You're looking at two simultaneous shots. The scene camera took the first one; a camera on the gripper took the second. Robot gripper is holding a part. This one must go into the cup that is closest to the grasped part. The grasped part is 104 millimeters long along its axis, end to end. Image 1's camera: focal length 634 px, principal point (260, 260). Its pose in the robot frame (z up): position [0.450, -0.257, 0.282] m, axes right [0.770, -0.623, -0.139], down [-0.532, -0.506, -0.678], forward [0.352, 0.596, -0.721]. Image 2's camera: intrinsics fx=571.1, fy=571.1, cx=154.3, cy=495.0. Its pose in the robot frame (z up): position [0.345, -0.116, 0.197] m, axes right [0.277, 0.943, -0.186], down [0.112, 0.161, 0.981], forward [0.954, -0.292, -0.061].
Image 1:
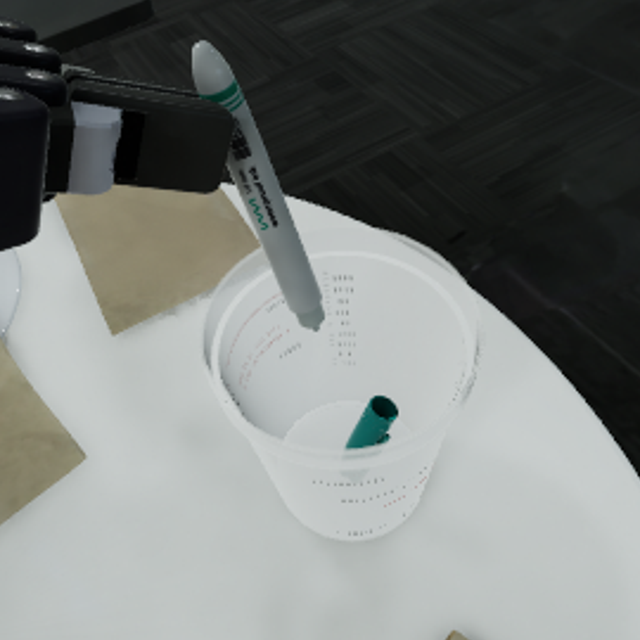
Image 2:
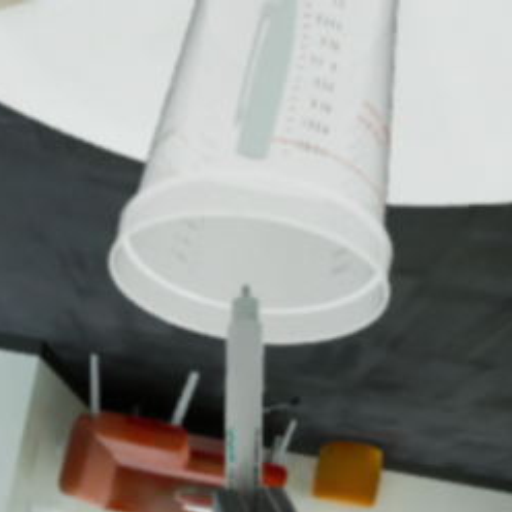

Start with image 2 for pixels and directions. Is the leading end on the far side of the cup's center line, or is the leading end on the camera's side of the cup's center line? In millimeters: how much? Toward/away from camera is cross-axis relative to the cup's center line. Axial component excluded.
camera's side, 7.4 mm

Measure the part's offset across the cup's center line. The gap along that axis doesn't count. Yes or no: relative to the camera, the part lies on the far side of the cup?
No

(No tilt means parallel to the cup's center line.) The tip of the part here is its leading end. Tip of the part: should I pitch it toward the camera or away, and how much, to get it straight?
Toward, 7°

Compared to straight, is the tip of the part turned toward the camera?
No
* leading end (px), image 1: (317, 330)
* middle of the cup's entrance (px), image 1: (336, 322)
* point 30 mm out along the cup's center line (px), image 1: (331, 262)
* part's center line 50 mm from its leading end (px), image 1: (271, 218)
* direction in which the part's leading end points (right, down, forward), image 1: [0.32, 0.70, 0.64]
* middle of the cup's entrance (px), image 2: (243, 293)
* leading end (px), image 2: (245, 285)
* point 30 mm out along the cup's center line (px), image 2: (227, 377)
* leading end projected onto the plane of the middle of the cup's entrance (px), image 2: (245, 283)
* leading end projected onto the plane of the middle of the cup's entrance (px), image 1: (317, 331)
